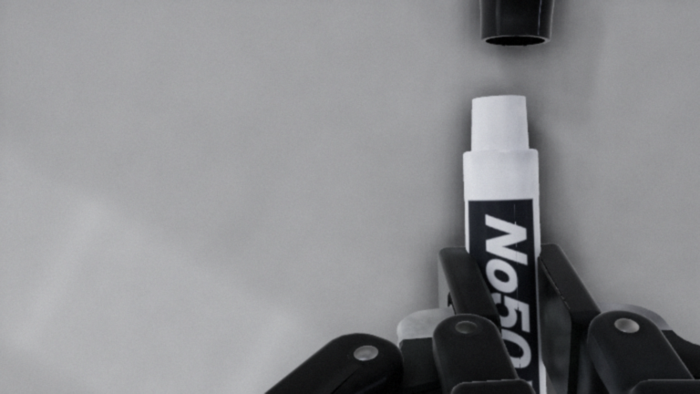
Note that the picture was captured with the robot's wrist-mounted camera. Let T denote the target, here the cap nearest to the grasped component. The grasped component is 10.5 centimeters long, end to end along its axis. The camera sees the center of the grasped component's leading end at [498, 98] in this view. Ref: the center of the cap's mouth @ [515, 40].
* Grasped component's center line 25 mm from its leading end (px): [501, 207]
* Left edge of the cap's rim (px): [485, 41]
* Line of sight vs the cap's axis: 81°

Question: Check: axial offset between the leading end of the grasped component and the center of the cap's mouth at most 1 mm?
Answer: No
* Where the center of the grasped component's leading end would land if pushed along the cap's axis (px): [500, 41]

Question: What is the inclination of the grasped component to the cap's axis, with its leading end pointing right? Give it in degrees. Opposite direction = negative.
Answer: -4
